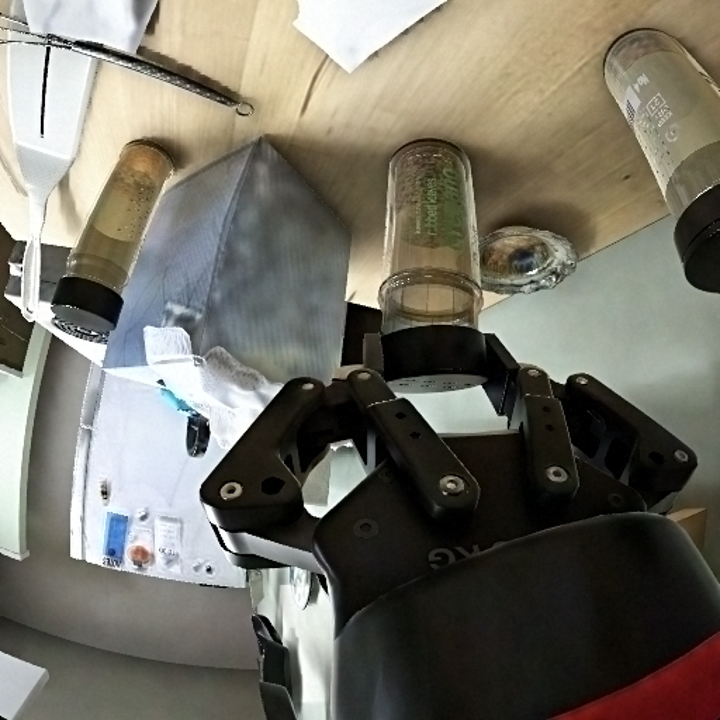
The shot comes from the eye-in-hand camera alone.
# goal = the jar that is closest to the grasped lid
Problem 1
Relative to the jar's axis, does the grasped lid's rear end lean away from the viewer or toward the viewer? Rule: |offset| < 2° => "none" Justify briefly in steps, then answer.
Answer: If it were straight, the grasped lid would be seen about 71° from end-on
It's seen about 74° from end-on
Its rear end leans 74 - 71 = 3° away from the viewer, so its leading end points toward the viewer
Final answer: Away

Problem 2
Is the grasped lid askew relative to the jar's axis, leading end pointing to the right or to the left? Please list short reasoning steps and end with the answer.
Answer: Leading end at [429, 342]
10 mm back along its center line: [431, 363]
If it were straight, that would be at [429, 363]
The difference has a component of 2.5 px to the right
At about 2.23 px/mm, that's 2.5 / 2.23 = 1.1 mm
Its rear end leans asin(1.1 / 10) = 6° that way, so its leading end points to the left
Final answer: Left

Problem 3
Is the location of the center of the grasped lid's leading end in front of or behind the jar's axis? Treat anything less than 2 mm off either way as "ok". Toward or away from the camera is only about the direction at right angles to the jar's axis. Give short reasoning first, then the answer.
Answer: Leading end at [429, 342], jar at [429, 332]
Gap along the axis ≈ 3.4 mm
Pushed straight on, it lands at [430, 335]
Its miss has a component of 3.0 px away from the viewer
Scale that way ≈ 0.76 px/mm
Offset = 3.0 / 0.76 = 3.9 mm
Final answer: Behind

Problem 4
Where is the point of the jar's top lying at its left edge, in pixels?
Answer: [381, 330]

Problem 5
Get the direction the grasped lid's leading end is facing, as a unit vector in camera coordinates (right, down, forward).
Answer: [-0.02, -0.97, 0.24]

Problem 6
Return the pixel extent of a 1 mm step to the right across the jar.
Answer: 2.2
